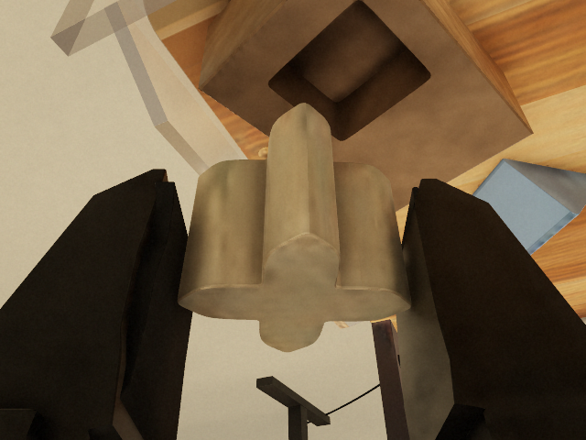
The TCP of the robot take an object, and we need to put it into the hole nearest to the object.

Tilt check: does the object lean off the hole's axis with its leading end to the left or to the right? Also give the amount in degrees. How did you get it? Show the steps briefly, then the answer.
Leading end at (294, 180)
20 mm back along its center line: (295, 278)
If it were straight, that would be at (298, 279)
The difference has a component of 3.1 px to the left
At about 6.72 px/mm, that's 3.1 / 6.72 = 0.5 mm
Its tail end leans asin(0.5 / 20) = 1° that way, so its leading end points to the right
=> right, 1 degree
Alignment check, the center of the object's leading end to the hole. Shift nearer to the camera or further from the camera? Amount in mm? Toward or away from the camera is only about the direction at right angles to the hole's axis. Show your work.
Leading end at (294, 180), hole at (349, 80)
Gap along the axis ≈ 28.6 mm
Pushed straight in, it lands at (290, 80)
Its miss has a component of 7.2 px nearer to the camera
Scale that way ≈ 3.97 px/mm
Offset = 7.2 / 3.97 = 1.8 mm
=> further, 1.8 mm
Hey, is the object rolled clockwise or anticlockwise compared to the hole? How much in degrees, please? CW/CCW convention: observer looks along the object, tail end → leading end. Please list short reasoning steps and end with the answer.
Across its leading end, its midline runs from (244, 210) to (353, 144)
Matched to the hole, that would run from (248, 213) to (349, 140)
So it's rolled about 4° clockwise
=> clockwise, 4 degrees
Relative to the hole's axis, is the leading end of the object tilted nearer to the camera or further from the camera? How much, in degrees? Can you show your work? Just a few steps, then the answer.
If it were straight, the object would be seen about 47° from end-on
It's seen about 46° from end-on
Its tail end leans 47 - 46 = 1° nearer to the camera, so its leading end points further from the camera
=> further, 1 degree
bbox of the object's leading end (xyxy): [194, 97, 393, 239]
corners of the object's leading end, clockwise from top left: (194, 177), (304, 97), (393, 182), (287, 239)
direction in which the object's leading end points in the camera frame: [0.00, -0.78, 0.63]
